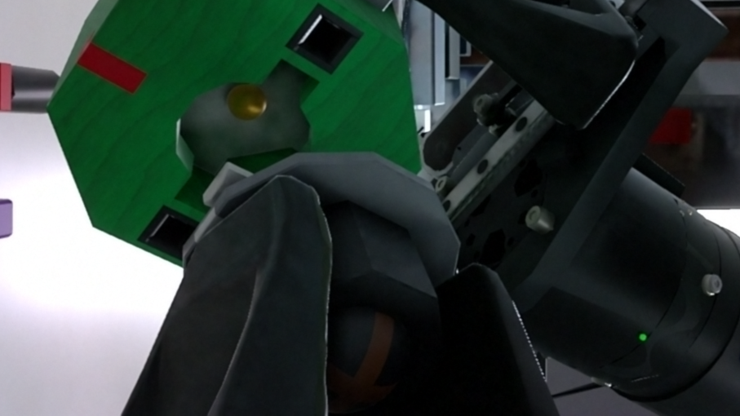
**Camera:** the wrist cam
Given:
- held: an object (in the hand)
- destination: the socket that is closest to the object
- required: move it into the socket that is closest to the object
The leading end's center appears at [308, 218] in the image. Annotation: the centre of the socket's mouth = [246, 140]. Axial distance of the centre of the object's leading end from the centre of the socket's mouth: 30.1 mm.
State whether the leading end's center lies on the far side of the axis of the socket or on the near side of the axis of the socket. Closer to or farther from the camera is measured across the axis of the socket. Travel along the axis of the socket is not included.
Near side
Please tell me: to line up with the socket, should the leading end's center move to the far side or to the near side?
Far side
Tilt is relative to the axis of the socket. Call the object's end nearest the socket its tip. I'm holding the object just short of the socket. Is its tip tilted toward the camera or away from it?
Away from the camera.
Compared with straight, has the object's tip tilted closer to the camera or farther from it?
Farther from the camera.
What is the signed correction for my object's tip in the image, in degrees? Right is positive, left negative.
7°
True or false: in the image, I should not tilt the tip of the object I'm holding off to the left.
True
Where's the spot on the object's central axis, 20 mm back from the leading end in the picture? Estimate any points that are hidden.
[331, 298]
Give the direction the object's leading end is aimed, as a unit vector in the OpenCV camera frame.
[-0.27, -0.47, 0.84]
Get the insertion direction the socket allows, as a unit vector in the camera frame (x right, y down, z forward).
[-0.15, -0.51, 0.85]
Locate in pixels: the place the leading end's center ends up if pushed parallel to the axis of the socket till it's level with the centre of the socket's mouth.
[302, 123]
